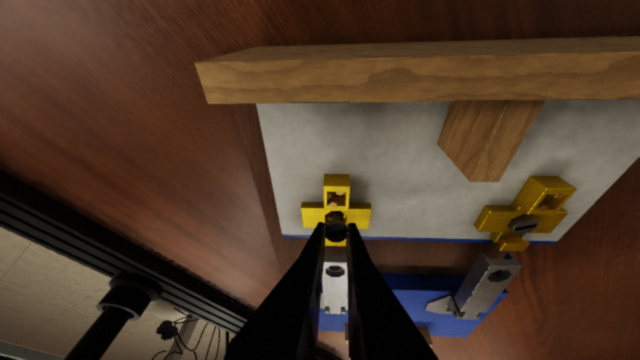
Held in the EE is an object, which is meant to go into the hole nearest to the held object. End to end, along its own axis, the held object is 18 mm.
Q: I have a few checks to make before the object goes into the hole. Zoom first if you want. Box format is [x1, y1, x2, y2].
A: [280, 160, 380, 260]
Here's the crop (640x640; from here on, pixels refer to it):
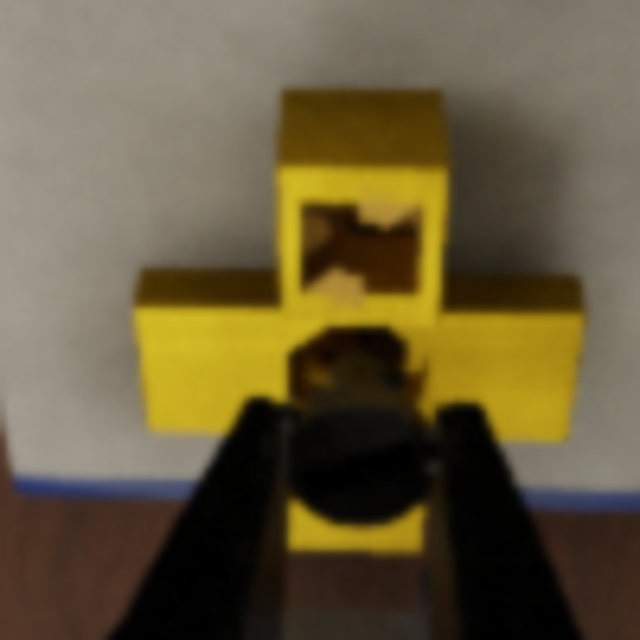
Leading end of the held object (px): [356, 367]
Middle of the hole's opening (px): [356, 376]
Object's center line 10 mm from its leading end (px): [358, 419]
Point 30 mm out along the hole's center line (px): [358, 614]
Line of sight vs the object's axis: 32°
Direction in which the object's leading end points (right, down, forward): [0.05, -0.37, 0.93]
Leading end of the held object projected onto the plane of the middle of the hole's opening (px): [356, 363]
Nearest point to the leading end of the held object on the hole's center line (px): [356, 379]
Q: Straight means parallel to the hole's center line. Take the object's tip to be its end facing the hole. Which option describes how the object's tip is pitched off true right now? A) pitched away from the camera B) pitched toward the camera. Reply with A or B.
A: A
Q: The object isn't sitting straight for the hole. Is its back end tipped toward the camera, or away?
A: Toward
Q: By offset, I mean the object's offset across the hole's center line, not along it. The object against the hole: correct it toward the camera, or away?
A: away
